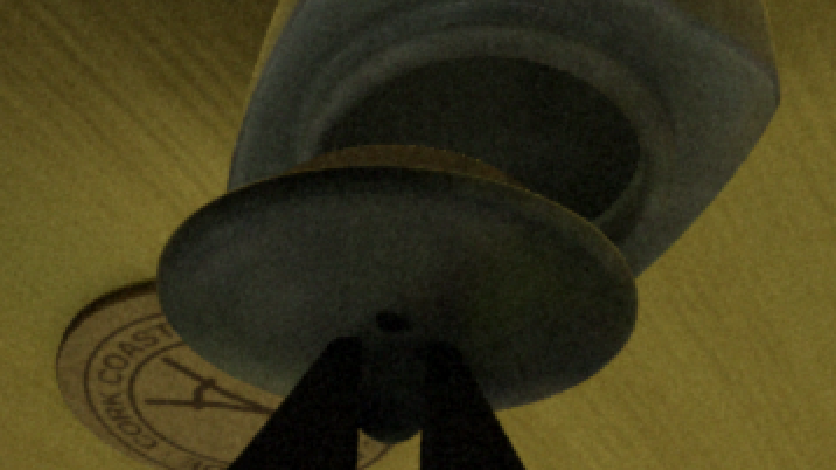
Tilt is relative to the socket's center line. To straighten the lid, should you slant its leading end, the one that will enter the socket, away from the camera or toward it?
away

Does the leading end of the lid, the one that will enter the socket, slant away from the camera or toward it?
toward

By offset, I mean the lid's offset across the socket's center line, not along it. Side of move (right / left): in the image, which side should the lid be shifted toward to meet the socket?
Right

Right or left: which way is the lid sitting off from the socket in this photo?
left

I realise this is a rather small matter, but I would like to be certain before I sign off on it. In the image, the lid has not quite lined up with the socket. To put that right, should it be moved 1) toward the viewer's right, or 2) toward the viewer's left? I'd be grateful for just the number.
1

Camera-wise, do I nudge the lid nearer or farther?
nearer

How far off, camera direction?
1 mm too far from the camera.

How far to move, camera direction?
1 mm toward the camera.
